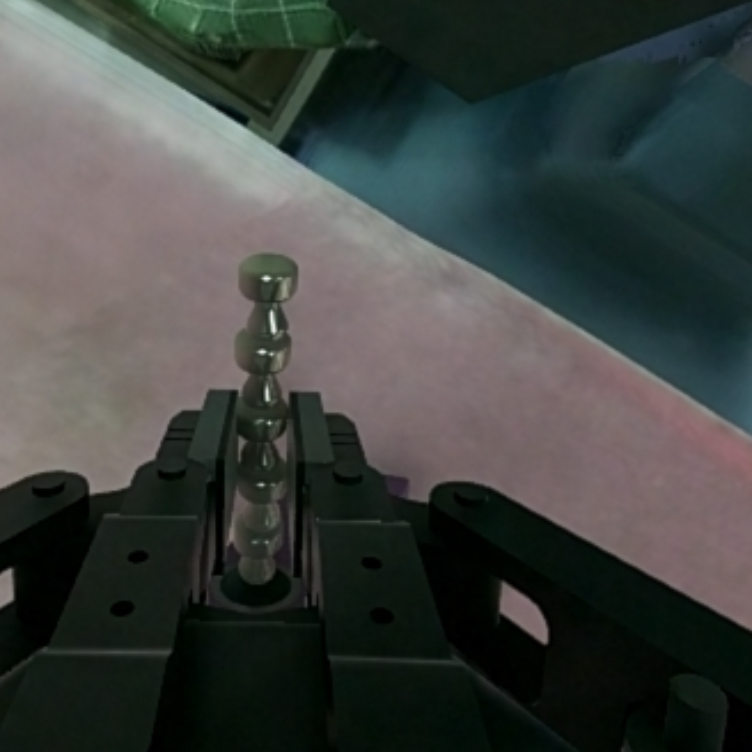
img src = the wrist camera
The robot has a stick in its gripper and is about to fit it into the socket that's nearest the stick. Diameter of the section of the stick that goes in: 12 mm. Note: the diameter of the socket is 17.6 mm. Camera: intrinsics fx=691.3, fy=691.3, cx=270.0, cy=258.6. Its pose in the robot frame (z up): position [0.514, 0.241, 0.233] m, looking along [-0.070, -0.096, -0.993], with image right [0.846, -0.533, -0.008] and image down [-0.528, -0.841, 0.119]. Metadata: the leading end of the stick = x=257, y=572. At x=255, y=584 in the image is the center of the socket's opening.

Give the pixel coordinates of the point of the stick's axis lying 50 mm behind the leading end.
x=260, y=401
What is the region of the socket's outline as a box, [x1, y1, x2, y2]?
[219, 564, 291, 607]
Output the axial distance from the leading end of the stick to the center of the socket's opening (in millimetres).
3.2 mm
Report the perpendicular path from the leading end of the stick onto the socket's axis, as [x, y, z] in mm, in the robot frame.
[-0.2, 0.1, -0.2]
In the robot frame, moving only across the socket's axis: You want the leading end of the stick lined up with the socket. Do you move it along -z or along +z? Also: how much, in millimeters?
-z, 0.2 mm
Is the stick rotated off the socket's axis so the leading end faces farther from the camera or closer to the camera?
Farther
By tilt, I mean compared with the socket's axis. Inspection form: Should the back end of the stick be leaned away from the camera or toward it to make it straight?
The back end should be leaned 17° away from the camera.
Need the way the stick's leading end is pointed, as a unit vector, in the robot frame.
[-0.53, -0.80, -0.29]
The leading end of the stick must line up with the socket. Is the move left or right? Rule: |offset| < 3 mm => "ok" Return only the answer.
ok
